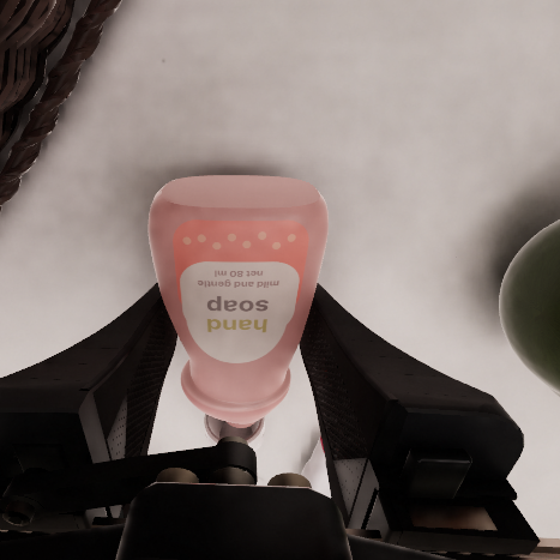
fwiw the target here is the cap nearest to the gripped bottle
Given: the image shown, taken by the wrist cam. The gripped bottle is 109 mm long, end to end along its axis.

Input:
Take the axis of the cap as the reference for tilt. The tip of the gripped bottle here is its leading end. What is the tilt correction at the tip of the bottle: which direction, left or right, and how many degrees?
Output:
Right, 5°
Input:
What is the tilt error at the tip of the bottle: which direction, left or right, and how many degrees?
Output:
Left, 5°
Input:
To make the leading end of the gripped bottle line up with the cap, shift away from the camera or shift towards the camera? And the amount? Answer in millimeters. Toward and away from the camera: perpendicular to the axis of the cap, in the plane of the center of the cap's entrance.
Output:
towards, 1 mm
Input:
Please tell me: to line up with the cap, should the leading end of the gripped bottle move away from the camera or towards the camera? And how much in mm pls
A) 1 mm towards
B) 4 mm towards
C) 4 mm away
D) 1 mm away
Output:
A
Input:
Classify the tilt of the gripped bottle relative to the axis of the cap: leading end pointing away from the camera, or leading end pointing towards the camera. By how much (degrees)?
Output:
away, 10 deg
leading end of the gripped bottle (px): [240, 406]
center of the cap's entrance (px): [234, 415]
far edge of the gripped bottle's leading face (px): [238, 387]
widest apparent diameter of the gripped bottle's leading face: 41 px
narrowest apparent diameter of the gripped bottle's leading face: 39 px
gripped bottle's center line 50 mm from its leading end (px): [243, 331]
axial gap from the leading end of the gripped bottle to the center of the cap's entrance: 3 mm
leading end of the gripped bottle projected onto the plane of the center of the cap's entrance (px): [240, 412]
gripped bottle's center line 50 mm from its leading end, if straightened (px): [232, 317]
